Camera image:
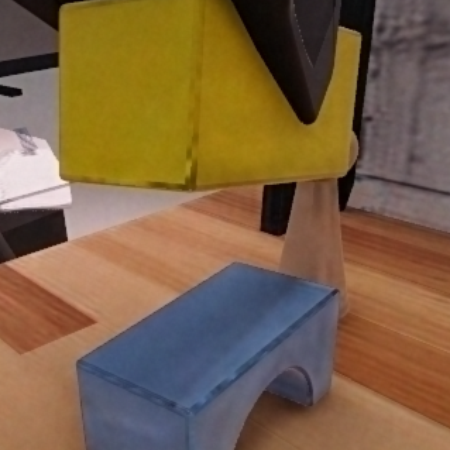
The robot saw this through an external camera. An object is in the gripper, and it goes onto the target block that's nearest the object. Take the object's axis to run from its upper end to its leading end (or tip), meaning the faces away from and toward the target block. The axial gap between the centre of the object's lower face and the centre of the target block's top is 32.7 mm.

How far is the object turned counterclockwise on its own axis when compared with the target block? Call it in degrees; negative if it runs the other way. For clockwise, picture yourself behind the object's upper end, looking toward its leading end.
2
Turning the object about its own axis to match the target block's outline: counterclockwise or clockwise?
clockwise
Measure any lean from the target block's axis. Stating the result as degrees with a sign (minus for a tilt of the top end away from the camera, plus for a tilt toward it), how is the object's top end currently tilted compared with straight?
-13°
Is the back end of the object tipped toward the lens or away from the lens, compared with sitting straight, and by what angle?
Away from the lens, 13°
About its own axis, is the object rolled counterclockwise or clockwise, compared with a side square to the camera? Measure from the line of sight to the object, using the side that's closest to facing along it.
clockwise
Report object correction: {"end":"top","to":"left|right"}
{"end":"top","to":"left"}
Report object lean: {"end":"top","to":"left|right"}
{"end":"top","to":"right"}
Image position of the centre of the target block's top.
[216, 321]
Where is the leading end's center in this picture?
[216, 178]
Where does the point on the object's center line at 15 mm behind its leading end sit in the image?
[221, 99]
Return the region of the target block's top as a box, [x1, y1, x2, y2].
[71, 258, 344, 415]
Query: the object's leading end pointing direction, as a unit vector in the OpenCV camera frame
[-0.02, 0.97, 0.25]
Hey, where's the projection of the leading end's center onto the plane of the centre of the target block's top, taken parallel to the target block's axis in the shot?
[216, 322]
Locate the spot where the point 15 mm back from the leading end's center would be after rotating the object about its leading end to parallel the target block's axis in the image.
[216, 101]
